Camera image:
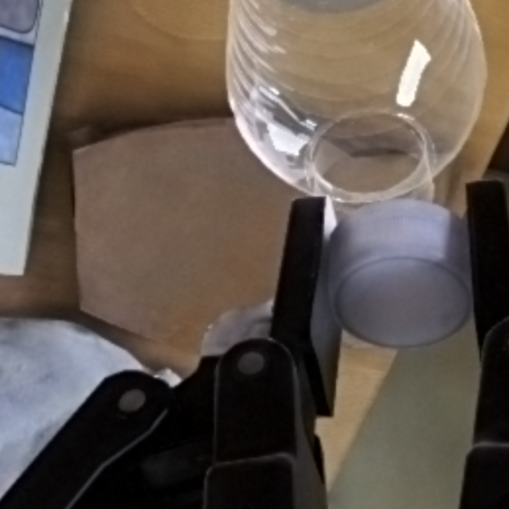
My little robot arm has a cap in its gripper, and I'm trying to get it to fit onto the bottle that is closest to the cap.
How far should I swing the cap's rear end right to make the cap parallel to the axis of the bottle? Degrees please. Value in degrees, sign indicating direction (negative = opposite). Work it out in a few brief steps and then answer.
Leading end at [402, 255]
10 mm back along its center line: [402, 296]
If it were straight, that would be at [409, 293]
The difference has a component of 7.5 px left
At about 5.69 px/mm, that's 7.5 / 5.69 = 1.3 mm
Its rear end leans asin(1.3 / 10) = 7° that way, so its leading end points right
Answer: +7
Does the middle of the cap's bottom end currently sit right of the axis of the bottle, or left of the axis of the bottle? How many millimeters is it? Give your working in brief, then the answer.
Leading end at [402, 255], bottle at [370, 166]
Gap along the axis ≈ 29.3 mm
Pushed straight on, it lands at [385, 161]
Its miss has a component of 15.7 px right
Scale that way ≈ 4.83 px/mm
Offset = 15.7 / 4.83 = 3.3 mm
Answer: 3.3 mm right
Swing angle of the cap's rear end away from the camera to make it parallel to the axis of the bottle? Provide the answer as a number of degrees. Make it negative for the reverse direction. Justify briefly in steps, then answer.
Leading end at [402, 255]
10 mm back along its center line: [402, 296]
If it were straight, that would be at [409, 293]
The difference has a component of 1.4 px away from the camera
At about 4.03 px/mm, that's 1.4 / 4.03 = 0.3 mm
Its rear end leans asin(0.3 / 10) = 2° that way, so its leading end points towards the camera
Answer: -2
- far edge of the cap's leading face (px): [411, 307]
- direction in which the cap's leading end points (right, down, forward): [0.03, -0.70, 0.71]
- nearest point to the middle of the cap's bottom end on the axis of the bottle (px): [385, 261]
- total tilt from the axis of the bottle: 8°
